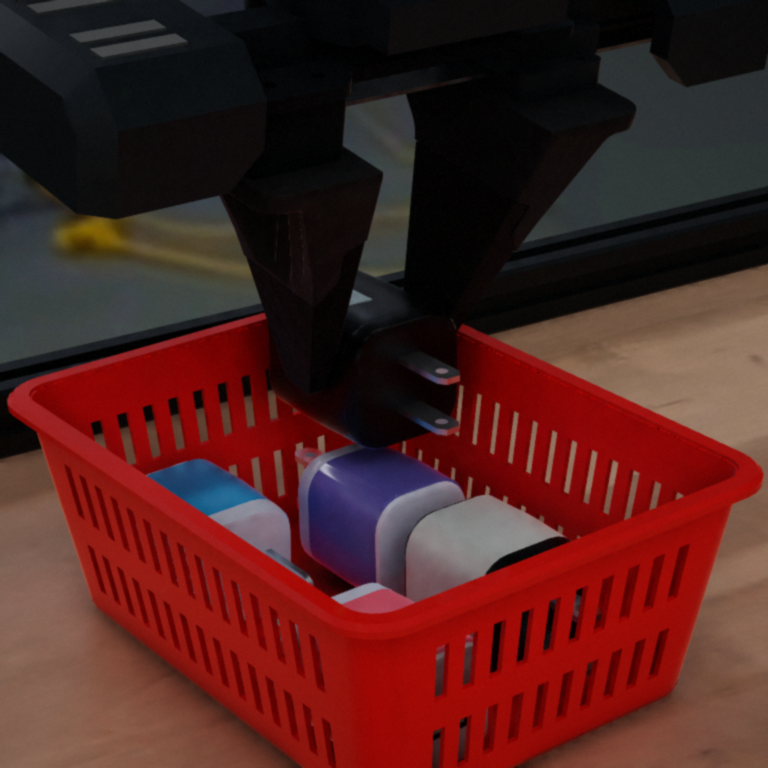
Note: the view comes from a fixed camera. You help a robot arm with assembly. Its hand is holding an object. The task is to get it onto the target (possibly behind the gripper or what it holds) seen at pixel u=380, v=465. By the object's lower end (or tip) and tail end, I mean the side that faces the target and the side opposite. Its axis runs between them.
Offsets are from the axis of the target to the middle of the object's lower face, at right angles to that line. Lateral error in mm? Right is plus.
-4.2 mm
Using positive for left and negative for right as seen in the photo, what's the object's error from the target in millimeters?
+4.2 mm
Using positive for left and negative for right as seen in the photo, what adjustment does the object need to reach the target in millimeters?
-4.2 mm
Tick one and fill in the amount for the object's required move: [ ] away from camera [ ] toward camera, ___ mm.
Toward camera, 20.1 mm
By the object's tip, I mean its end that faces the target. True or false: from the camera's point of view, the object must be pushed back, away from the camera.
False
